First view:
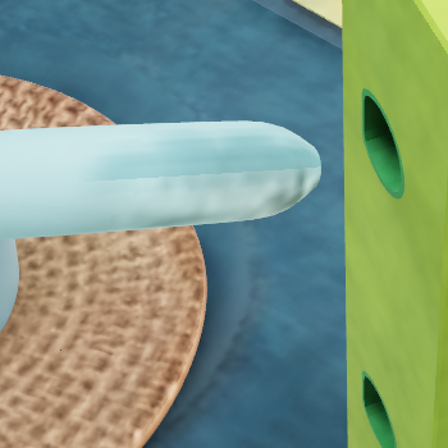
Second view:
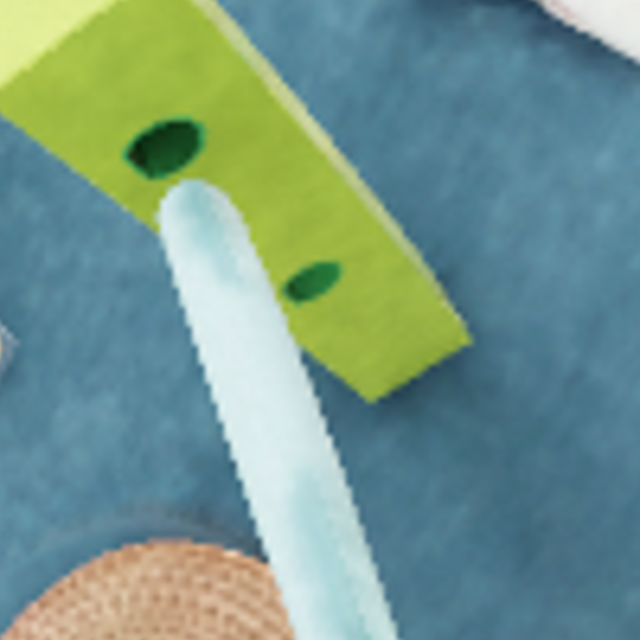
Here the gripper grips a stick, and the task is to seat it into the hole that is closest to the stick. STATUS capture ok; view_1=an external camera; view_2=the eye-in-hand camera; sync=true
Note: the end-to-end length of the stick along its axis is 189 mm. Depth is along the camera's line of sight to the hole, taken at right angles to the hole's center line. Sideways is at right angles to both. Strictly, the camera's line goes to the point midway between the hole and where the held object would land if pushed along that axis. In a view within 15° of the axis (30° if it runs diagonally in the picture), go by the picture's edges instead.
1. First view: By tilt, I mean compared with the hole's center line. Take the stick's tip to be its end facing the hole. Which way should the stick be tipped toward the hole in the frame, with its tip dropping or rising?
rising
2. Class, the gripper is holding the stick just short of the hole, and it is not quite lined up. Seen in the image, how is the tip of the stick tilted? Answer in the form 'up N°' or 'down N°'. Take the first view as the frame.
down 13°
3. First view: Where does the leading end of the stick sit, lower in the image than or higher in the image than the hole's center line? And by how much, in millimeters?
0 mm
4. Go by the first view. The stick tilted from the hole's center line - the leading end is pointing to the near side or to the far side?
Far side
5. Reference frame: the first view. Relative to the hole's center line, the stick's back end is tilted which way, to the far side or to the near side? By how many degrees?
Near side, 18°
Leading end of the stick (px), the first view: x=309, y=166
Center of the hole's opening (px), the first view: x=380, y=143
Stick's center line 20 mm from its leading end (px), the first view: x=190, y=173
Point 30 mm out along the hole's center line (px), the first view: x=194, y=207
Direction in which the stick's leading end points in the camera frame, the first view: [0.85, -0.08, 0.52]
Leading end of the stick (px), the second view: x=187, y=196
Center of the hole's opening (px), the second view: x=164, y=149
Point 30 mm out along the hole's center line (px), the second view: x=230, y=273
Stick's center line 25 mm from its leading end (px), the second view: x=217, y=277
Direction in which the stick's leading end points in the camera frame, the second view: [-0.14, -0.68, 0.72]
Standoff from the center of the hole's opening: 11 mm
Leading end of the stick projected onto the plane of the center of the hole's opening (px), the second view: x=163, y=151
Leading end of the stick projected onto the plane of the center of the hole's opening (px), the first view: x=379, y=143
